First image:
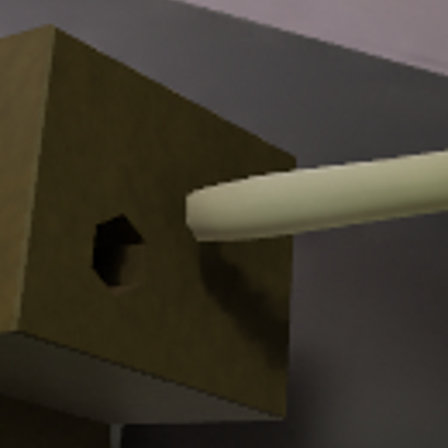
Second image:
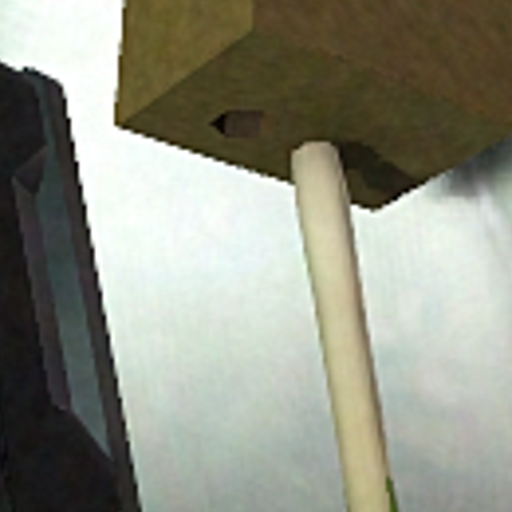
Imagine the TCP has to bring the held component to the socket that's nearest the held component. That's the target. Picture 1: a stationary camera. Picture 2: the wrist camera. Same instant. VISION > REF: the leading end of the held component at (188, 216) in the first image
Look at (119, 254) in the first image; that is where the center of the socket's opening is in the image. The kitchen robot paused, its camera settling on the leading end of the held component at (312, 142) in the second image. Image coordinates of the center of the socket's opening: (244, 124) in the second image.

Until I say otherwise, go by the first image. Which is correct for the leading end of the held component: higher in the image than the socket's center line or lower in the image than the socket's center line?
Higher
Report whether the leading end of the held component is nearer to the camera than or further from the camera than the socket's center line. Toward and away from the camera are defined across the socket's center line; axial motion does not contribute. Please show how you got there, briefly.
The first image: leading end at (188, 216), socket at (119, 254)
The second image: leading end at (312, 142), socket at (244, 124)
Let g be the gap along the axis, d the offset away from the first image's camera, and s the offset downward in the first image
s ≈ -2.9 mm
In the first image it looks 7.9 mm out along the axis: 0.76 g + 0.65 d + 0.01 s = 7.9
In the second image it looks 9.1 mm across the axis (right is positive): 0.97 d - 0.23 s = 9.1
Solving: g = 3.0 mm, d = 8.7 mm
=> Further
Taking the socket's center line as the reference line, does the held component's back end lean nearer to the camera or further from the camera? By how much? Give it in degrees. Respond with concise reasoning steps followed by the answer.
Leading end at (188, 216)
20 mm back along its center line: (362, 192)
If it were straight, that would be at (347, 192)
The difference has a component of 17.2 px further from the camera
At about 5.2 px/mm, that's 17.2 / 5.2 = 3.3 mm
Its back end leans asin(3.3 / 20) = 9° that way, so its leading end points nearer to the camera
=> 9° further
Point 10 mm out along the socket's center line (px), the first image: (195, 244)
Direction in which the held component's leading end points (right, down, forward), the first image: [-0.84, 0.20, 0.51]
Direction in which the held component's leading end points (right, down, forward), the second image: [-0.21, -0.85, 0.48]
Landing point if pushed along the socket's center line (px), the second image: (313, 123)
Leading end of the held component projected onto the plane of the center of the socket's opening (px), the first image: (166, 219)
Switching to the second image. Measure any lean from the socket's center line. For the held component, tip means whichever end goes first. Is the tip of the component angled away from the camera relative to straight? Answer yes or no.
no
